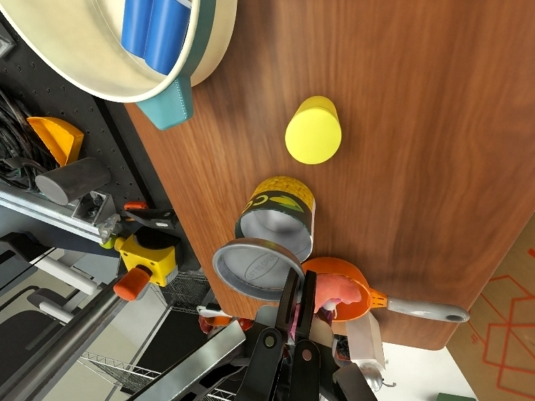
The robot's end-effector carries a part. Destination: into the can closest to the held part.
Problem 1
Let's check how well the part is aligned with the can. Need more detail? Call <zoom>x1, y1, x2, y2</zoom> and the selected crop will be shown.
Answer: <zoom>190, 170, 360, 340</zoom>
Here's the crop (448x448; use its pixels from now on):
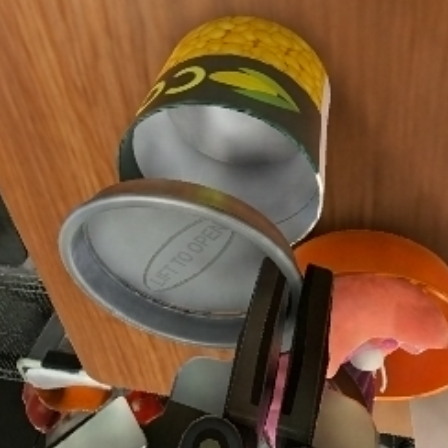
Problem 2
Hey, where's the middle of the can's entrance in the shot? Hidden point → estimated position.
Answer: (215, 187)
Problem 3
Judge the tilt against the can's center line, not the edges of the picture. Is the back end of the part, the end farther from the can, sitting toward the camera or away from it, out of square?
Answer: Away from it
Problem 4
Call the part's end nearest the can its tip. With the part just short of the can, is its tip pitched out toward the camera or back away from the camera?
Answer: Out toward the camera
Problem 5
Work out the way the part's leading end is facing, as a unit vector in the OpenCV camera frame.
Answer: [0.23, -0.62, 0.75]
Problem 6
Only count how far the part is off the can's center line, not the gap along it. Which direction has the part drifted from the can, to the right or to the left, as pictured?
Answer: It has drifted to the left.
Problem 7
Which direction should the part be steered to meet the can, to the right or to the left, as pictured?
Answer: It should be steered to the right.
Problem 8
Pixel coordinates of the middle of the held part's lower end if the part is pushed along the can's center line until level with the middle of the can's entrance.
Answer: (207, 187)
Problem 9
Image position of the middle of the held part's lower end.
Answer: (186, 251)
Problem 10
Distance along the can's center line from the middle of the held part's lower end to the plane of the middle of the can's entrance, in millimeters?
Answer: 24.8 mm
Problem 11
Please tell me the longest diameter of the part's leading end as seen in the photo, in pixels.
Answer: 224 px
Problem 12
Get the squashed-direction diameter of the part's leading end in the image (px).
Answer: 121 px
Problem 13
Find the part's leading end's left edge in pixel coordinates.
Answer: (81, 217)
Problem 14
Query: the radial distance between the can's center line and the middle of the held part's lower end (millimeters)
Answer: 2.7 mm
